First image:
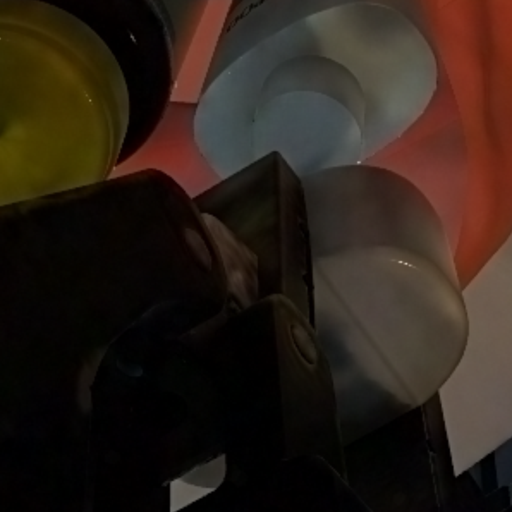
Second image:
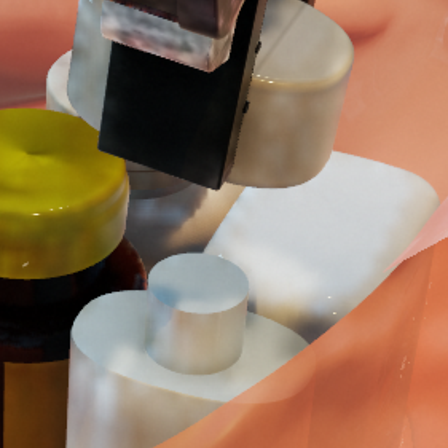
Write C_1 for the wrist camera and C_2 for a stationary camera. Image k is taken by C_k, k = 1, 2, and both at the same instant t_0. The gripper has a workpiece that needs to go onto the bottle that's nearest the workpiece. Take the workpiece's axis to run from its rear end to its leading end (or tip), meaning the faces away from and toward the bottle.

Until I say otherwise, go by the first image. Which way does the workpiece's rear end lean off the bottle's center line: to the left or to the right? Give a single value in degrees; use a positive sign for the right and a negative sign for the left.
7
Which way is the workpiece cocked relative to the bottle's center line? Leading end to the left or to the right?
left
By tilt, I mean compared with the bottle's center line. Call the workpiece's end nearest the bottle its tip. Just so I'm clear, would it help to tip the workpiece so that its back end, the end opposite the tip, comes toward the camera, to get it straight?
No
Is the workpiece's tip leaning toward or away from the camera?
It's leaning away from the camera.
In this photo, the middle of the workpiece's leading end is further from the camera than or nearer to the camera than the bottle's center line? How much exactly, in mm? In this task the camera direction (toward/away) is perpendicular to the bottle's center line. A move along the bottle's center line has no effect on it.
further, 3.1 mm
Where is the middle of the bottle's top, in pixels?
[305, 141]
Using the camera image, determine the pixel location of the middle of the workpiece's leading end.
[287, 282]
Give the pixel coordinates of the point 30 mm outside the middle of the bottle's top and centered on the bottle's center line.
[287, 240]
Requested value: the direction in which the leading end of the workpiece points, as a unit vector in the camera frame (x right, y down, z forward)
[0.05, -0.33, 0.94]
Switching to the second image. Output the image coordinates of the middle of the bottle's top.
[198, 282]
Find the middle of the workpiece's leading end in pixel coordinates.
[198, 118]
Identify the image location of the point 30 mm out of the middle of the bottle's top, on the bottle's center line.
[210, 139]
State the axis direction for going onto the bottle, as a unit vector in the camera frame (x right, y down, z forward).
[-0.04, 0.79, 0.62]
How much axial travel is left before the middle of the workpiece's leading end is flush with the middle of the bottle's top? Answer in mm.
35.4 mm
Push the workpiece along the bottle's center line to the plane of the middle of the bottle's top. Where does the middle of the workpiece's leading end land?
[185, 289]
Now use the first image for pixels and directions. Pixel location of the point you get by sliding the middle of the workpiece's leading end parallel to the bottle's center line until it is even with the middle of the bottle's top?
[308, 159]
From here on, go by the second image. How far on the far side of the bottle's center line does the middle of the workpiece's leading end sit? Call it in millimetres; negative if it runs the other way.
-2.4
